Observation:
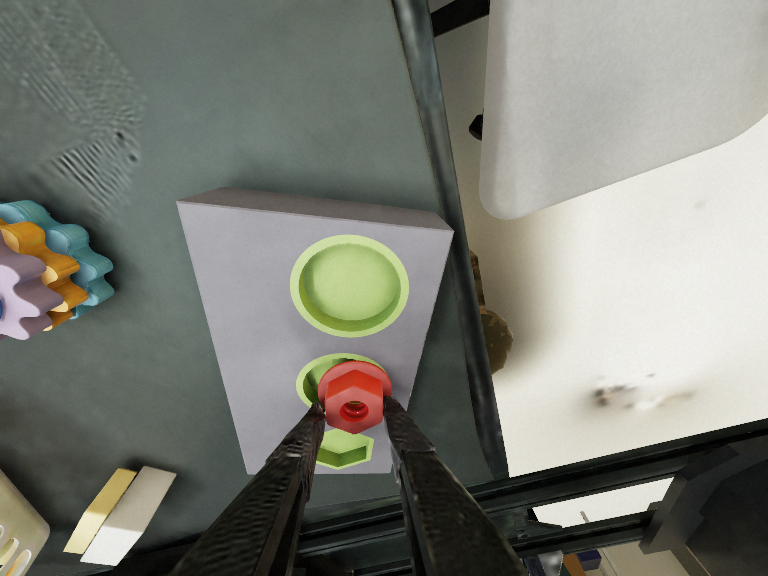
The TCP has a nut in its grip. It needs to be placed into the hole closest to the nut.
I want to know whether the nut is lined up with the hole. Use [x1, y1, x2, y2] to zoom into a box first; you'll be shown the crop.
[290, 310, 490, 510]
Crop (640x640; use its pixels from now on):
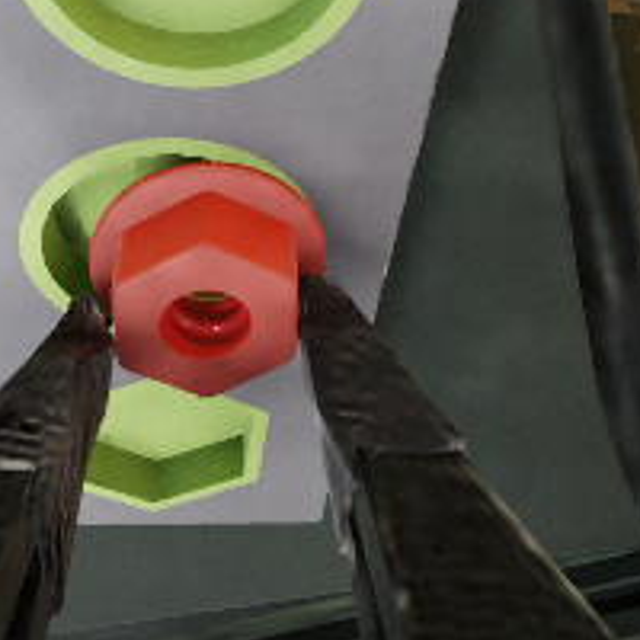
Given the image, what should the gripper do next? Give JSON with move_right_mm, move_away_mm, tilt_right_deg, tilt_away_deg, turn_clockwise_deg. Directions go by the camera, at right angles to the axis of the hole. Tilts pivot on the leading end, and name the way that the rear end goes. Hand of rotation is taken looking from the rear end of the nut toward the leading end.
{"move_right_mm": -5.6, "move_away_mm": 1.7, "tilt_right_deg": 1, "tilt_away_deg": 8, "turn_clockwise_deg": 0}
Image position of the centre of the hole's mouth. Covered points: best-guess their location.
(171, 248)
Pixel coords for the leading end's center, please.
(209, 254)
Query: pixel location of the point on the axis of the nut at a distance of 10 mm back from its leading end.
(206, 308)
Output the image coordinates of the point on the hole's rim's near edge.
(176, 154)
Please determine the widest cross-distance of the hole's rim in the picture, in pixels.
258 px
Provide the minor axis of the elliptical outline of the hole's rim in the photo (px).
174 px
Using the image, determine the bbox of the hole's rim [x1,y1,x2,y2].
[40, 154, 298, 328]
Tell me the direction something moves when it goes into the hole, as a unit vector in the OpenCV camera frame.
[-0.06, -0.49, 0.87]
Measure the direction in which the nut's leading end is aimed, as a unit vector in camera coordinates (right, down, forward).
[-0.07, -0.37, 0.93]
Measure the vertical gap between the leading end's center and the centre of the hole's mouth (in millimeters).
2.2 mm
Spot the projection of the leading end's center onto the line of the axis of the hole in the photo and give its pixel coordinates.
(170, 260)
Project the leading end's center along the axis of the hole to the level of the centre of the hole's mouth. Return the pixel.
(209, 241)
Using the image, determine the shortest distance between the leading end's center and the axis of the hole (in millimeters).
5.8 mm
